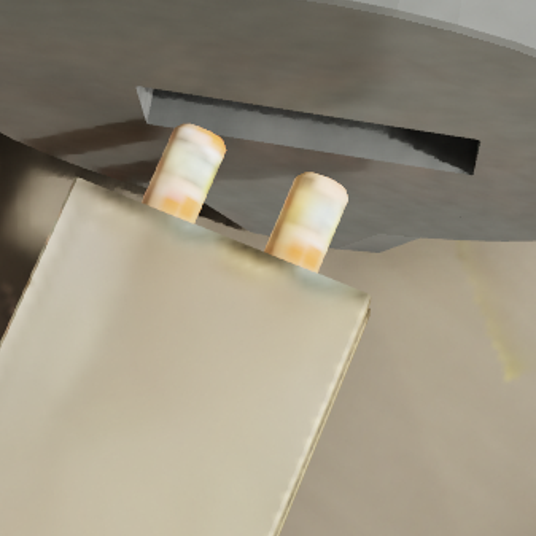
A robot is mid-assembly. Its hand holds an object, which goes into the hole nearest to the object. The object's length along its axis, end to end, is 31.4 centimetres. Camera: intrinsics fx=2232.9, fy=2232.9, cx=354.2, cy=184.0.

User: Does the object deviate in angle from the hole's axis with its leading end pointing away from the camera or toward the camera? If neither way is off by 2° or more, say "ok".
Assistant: ok
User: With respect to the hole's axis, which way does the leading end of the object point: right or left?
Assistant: Right
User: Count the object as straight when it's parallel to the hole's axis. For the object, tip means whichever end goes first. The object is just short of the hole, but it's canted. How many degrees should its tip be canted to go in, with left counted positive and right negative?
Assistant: +13°
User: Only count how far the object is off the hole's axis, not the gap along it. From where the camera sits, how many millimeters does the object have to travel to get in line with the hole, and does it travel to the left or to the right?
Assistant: 5.9 mm, to the right
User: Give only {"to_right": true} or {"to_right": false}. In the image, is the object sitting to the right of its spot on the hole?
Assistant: {"to_right": false}
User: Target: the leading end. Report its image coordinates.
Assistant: (263, 157)
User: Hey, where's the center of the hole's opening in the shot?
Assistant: (308, 131)
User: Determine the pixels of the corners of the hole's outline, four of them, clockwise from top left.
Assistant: (135, 85), (481, 140), (473, 175), (146, 123)
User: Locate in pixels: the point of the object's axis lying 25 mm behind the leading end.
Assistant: (196, 311)
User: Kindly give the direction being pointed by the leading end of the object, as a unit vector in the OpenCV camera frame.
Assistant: [0.38, -0.90, 0.23]
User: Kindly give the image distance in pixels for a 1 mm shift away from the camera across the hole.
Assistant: 1.8
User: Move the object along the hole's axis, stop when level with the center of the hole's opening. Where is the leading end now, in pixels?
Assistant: (269, 125)
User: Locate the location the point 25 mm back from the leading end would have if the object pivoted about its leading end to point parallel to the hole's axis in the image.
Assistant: (234, 322)
